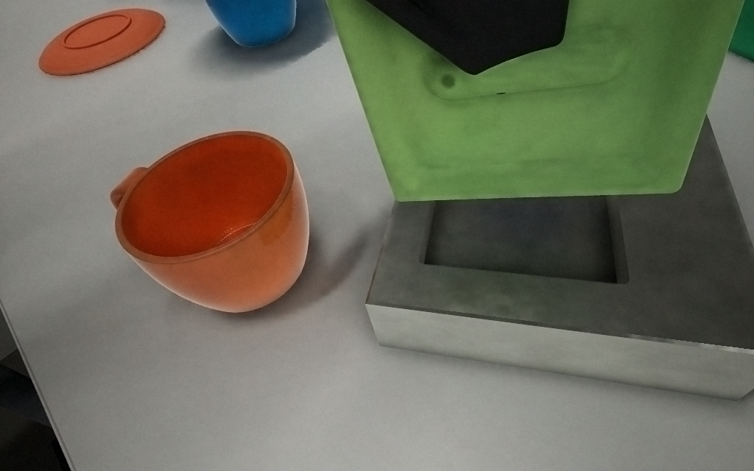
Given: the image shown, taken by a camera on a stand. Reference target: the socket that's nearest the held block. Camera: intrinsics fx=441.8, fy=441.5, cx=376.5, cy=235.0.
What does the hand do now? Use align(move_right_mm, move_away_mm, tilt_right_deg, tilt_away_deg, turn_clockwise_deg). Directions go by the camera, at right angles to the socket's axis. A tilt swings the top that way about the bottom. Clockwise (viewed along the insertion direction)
align(1.8, 8.9, 7, 1, 1)

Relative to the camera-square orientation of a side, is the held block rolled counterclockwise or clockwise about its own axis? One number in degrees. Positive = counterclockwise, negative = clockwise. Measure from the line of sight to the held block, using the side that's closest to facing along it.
-2.2
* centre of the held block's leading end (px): [523, 117]
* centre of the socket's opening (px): [520, 200]
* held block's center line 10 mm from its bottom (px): [522, 80]
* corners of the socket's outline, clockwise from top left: [442, 141], [611, 145], [629, 285], [415, 263]
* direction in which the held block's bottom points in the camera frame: [0.27, 0.62, 0.74]
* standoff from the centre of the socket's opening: 37.4 mm
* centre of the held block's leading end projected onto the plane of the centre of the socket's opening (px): [511, 221]
